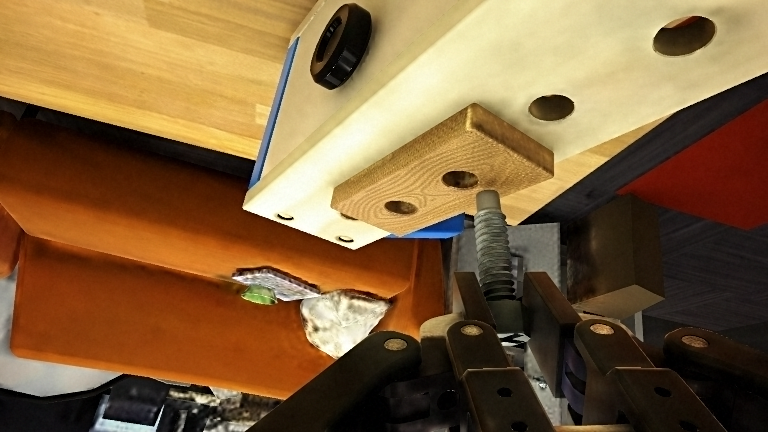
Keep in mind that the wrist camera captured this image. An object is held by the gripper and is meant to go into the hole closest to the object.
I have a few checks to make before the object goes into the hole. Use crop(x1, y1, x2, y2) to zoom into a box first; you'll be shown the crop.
crop(410, 160, 560, 310)
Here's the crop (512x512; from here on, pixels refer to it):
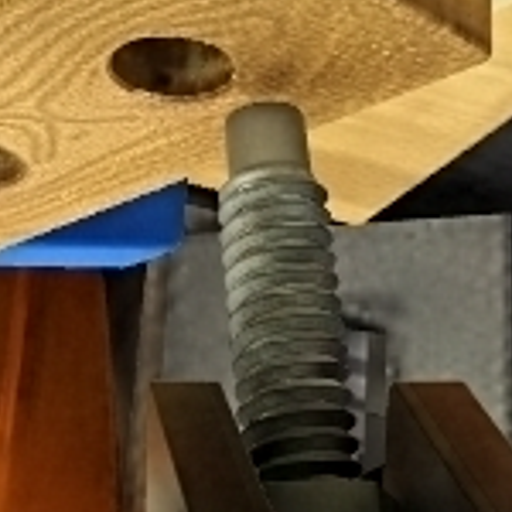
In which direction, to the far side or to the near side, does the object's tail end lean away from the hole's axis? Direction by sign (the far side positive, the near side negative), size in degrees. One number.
-2
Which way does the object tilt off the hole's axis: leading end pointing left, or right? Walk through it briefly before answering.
Leading end at (263, 118)
30 mm back along its center line: (292, 386)
If it were straight, that would be at (246, 387)
The difference has a component of 45.7 px right
At about 10.44 px/mm, that's 45.7 / 10.44 = 4.4 mm
Its tail end leans asin(4.4 / 30) = 8° that way, so its leading end points left
So: left
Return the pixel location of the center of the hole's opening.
(171, 70)
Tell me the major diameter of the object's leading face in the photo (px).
82 px
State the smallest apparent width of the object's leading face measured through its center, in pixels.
39 px
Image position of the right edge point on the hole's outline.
(234, 74)
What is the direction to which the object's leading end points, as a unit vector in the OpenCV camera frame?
[0.00, -0.89, 0.46]
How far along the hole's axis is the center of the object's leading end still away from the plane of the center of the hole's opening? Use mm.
4.4 mm
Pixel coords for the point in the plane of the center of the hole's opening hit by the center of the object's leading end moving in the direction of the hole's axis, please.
(265, 81)
